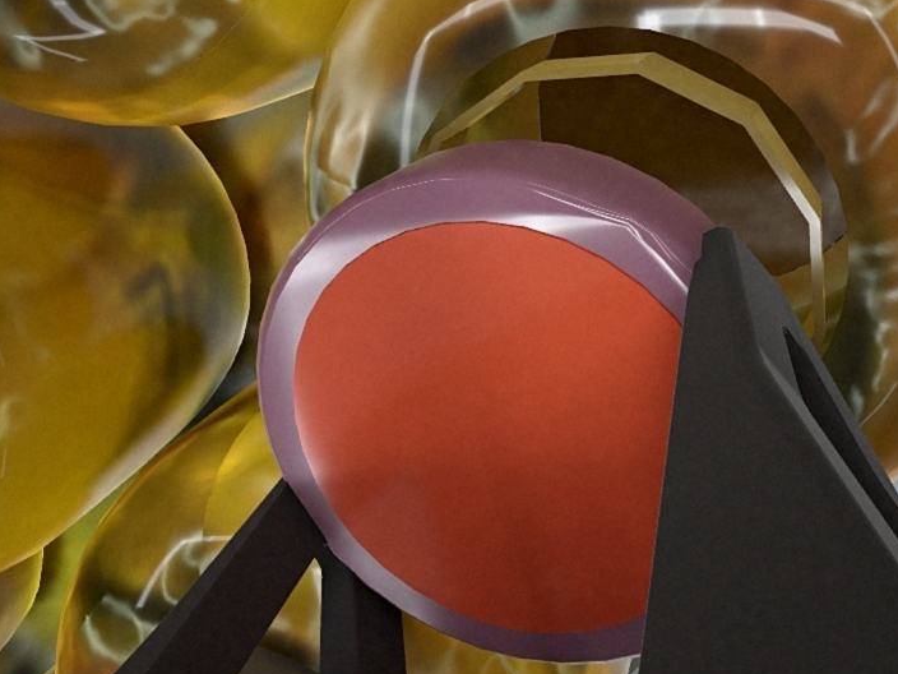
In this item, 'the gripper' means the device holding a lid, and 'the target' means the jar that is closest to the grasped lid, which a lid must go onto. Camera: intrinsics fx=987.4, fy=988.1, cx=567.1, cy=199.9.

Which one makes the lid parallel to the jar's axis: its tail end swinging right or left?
Right
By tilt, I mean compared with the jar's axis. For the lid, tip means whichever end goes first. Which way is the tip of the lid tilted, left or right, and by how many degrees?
Right, 2.0 degrees
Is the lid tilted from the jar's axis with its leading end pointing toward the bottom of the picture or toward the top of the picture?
Up
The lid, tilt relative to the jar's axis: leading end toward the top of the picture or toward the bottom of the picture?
Up
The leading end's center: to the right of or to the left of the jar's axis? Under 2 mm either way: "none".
Left
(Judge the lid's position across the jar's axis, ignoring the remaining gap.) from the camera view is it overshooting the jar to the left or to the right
to the left
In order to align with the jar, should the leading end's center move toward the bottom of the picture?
No
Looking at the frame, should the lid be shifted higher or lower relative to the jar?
Higher
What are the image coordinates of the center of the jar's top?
(599, 282)
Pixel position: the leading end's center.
(536, 384)
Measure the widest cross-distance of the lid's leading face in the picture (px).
514 px
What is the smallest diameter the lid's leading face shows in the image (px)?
429 px
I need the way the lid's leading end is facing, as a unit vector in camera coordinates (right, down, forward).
[0.28, -0.31, 0.91]
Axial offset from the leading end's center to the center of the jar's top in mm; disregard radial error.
4.8 mm
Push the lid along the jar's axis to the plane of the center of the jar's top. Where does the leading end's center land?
(546, 370)
